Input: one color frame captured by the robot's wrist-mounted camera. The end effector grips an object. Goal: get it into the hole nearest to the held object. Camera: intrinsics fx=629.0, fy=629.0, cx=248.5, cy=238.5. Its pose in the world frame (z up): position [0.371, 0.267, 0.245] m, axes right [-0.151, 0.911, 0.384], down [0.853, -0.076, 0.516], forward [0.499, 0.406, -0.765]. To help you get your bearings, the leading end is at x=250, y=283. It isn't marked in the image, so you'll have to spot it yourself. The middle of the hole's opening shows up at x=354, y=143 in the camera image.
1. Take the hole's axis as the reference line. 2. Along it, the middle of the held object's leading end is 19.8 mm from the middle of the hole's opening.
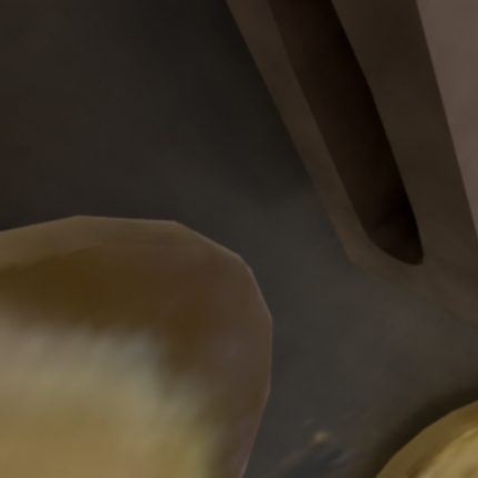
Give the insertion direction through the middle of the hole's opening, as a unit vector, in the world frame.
[-0.56, 0.79, -0.25]
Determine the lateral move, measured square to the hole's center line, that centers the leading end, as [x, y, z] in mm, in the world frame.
[-3.3, -2.5, -0.5]
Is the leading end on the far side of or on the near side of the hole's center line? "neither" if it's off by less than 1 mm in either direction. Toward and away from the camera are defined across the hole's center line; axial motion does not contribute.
far side
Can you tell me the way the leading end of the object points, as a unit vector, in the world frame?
[-0.42, 0.82, -0.39]
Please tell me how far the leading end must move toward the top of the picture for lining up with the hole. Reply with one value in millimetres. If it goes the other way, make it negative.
3
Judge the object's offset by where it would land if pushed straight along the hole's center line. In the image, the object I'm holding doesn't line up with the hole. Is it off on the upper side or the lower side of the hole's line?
lower
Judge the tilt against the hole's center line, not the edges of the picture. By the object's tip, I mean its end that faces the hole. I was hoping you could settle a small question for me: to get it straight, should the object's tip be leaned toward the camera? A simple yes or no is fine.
Yes
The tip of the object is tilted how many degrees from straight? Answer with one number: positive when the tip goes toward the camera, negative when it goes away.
-12°
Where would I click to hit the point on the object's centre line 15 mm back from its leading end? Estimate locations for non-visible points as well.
x=153, y=379
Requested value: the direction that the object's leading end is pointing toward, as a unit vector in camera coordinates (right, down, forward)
[0.66, -0.62, 0.43]
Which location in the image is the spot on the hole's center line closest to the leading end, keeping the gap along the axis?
x=232, y=259
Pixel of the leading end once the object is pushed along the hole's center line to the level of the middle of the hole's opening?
x=367, y=170
